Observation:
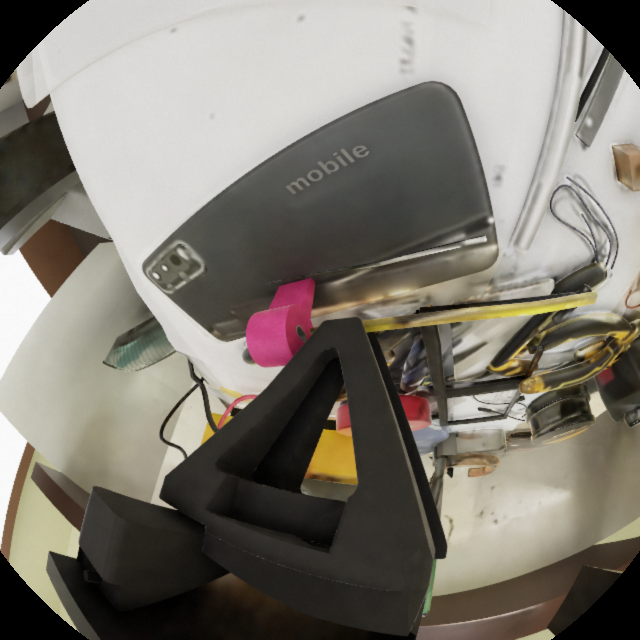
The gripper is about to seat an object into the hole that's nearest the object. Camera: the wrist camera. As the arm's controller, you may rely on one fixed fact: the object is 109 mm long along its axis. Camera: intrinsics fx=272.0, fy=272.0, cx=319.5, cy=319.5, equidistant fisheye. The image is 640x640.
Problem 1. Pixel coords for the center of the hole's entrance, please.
(301, 333)
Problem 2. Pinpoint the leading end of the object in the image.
(312, 333)
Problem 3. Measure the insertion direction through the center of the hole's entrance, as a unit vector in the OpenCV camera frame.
[-0.90, 0.16, 0.40]
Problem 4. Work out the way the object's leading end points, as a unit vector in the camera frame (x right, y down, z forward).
[-0.90, 0.12, 0.42]
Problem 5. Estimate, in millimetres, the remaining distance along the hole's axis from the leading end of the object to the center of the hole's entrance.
1 mm
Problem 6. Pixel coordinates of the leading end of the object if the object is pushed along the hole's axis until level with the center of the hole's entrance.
(308, 333)
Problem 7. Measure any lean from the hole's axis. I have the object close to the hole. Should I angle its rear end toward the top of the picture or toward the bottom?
Top
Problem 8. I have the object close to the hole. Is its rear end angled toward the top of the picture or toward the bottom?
Bottom
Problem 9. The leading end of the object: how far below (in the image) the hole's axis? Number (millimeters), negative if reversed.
0
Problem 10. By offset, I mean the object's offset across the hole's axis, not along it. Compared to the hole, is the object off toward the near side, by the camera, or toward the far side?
Toward the far side, 6 mm.
